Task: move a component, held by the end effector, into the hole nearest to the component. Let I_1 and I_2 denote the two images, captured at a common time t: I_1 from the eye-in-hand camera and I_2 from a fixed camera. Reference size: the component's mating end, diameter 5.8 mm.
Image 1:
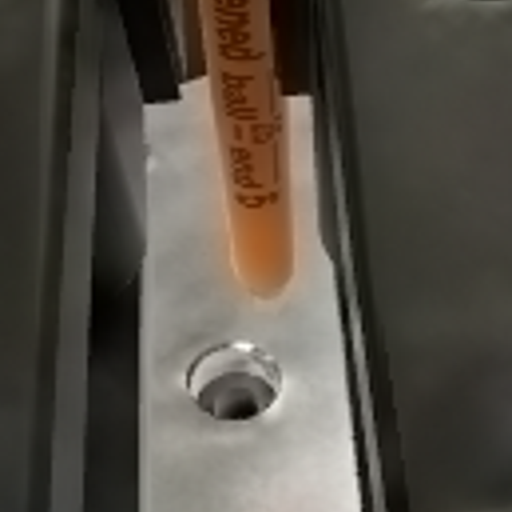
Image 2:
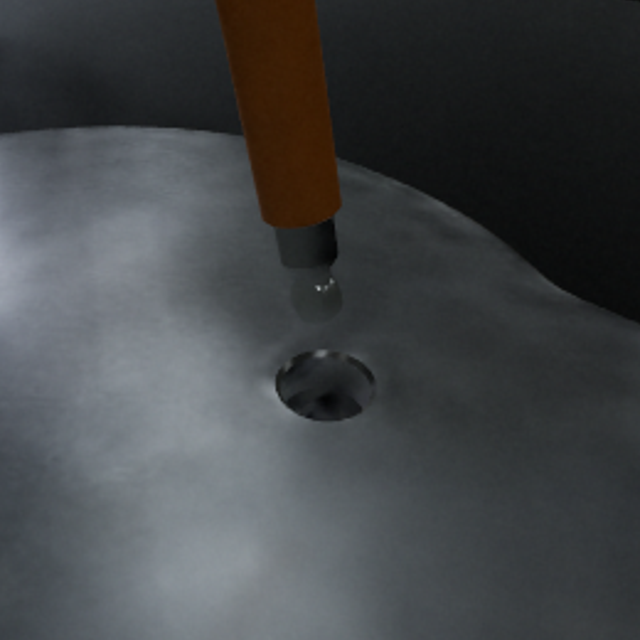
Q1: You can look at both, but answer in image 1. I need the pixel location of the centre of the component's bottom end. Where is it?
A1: (267, 299)
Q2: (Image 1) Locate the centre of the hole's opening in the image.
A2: (233, 380)
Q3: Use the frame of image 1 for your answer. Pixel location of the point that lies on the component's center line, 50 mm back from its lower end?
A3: (249, 101)
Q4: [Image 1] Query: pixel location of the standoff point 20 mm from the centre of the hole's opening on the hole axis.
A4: (223, 292)
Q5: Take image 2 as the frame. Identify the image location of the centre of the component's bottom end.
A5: (319, 315)
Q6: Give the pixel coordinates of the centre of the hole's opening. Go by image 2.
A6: (325, 384)
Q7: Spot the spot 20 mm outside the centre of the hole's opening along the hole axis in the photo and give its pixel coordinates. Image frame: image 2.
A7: (337, 251)
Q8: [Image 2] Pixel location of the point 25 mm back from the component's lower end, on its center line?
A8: (274, 50)
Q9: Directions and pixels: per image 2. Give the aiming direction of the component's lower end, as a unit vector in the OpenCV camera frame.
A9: [0.17, 0.76, 0.62]
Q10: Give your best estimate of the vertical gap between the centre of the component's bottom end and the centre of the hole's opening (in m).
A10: 0.0157 m
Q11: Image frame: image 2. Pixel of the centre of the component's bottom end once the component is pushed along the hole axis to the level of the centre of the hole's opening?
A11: (312, 415)
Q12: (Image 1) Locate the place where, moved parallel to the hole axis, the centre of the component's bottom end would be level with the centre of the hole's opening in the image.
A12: (273, 368)
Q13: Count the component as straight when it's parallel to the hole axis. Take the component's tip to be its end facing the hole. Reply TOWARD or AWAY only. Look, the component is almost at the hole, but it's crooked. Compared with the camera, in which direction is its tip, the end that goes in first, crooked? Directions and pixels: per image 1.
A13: AWAY
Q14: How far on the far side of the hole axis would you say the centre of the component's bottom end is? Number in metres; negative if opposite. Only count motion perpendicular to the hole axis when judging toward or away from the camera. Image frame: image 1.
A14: 0.0015
